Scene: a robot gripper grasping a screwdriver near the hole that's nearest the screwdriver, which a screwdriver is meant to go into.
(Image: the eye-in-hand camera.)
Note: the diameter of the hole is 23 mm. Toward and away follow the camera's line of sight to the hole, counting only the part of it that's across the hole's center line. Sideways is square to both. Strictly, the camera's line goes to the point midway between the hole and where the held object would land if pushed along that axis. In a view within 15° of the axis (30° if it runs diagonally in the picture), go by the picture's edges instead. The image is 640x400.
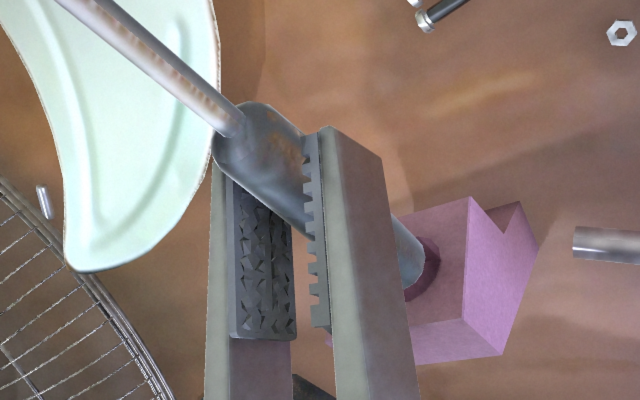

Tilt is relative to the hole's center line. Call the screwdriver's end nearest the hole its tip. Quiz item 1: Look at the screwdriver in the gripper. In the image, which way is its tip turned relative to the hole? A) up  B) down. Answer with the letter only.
A

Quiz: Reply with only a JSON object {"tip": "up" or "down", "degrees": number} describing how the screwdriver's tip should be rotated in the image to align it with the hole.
{"tip": "down", "degrees": 2}

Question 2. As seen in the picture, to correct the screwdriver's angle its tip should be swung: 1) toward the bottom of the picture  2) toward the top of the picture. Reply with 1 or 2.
1

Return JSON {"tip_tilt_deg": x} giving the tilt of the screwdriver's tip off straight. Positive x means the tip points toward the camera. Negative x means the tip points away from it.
{"tip_tilt_deg": -15}

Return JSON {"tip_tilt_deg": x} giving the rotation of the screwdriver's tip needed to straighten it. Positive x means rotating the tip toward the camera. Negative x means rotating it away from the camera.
{"tip_tilt_deg": 15}

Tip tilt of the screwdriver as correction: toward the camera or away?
As correction, the tip should be tilted 15° toward the camera.
